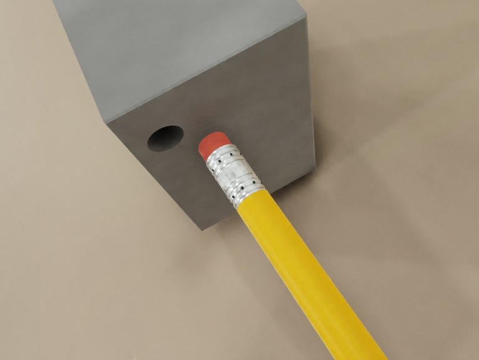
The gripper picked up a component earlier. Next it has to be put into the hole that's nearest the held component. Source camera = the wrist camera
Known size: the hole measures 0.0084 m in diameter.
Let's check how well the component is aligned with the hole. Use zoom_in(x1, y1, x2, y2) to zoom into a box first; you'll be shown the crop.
zoom_in(90, 10, 320, 240)
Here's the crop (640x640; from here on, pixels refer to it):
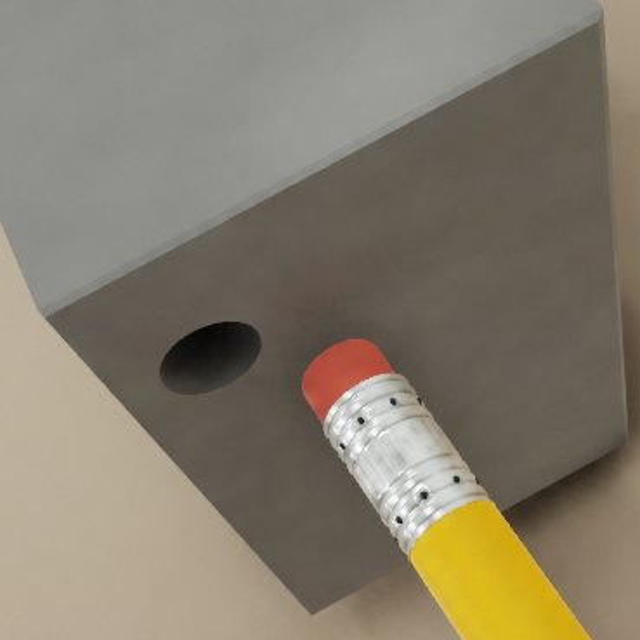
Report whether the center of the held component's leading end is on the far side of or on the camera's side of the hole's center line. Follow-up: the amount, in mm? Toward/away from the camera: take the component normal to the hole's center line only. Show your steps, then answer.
Leading end at (336, 365), hole at (211, 359)
Gap along the axis ≈ 6.3 mm
Pushed straight in, it lands at (303, 306)
Its miss has a component of 5.0 px towards the camera
Scale that way ≈ 7.45 px/mm
Offset = 5.0 / 7.45 = 0.7 mm
Answer: Camera's side, 0.7 mm
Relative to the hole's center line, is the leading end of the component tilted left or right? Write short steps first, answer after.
Leading end at (336, 365)
20 mm back along its center line: (476, 570)
If it were straight, that would be at (457, 582)
The difference has a component of 23.1 px right
At about 14.5 px/mm, that's 23.1 / 14.5 = 1.6 mm
Its rear end leans asin(1.6 / 20) = 5° that way, so its leading end points left
Answer: Left
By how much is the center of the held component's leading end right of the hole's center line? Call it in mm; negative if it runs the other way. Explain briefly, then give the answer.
Leading end at (336, 365), hole at (211, 359)
Gap along the axis ≈ 6.3 mm
Pushed straight in, it lands at (303, 306)
Its miss has a component of 106.5 px right
Scale that way ≈ 12.8 px/mm
Offset = 106.5 / 12.8 = 8.3 mm
Answer: 8.3
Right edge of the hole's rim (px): (259, 334)
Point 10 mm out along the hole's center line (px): (260, 458)
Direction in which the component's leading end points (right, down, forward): [-0.51, -0.74, 0.43]
